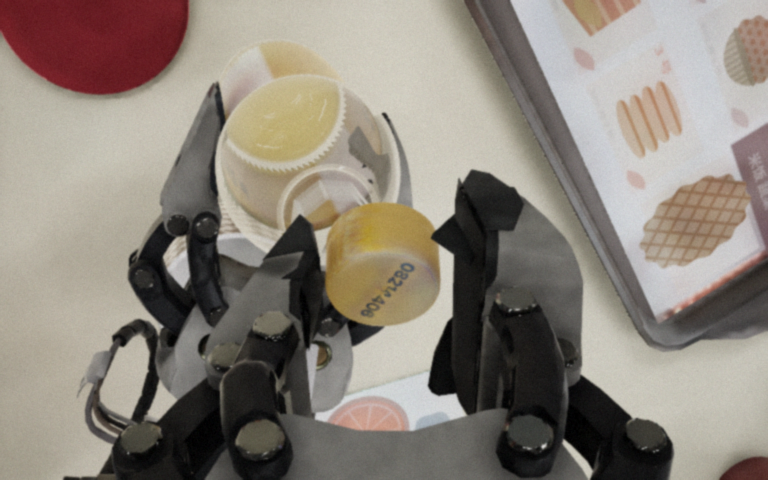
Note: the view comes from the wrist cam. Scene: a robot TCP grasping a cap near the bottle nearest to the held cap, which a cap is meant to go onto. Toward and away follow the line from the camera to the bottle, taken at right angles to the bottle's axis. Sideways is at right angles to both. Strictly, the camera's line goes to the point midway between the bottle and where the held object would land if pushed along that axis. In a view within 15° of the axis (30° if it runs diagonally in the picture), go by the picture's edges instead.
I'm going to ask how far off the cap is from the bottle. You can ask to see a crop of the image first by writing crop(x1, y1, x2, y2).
crop(230, 130, 470, 370)
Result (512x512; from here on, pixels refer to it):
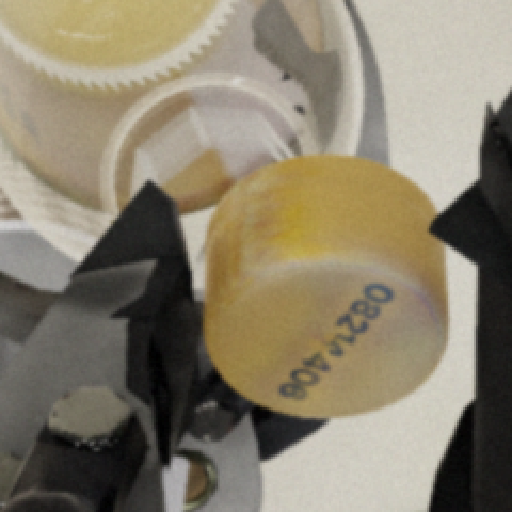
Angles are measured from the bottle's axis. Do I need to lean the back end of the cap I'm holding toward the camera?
Yes.
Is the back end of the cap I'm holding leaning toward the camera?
No.
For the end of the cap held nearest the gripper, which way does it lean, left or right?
left
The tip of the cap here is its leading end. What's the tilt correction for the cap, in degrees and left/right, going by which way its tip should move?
19° left
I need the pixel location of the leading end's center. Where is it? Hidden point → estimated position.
[325, 241]
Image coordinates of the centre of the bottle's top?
[230, 224]
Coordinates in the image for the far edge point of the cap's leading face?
[373, 315]
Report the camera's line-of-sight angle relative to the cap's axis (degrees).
44°
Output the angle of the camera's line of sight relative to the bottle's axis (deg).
24°
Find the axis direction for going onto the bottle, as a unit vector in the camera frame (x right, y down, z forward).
[-0.23, -0.38, 0.90]
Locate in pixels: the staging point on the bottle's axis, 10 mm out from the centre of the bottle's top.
[244, 254]
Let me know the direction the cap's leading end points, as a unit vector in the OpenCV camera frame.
[-0.01, -0.69, 0.72]
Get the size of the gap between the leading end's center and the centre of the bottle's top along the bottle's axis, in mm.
12.6 mm
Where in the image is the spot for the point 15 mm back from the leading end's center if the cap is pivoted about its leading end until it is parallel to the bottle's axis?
[354, 290]
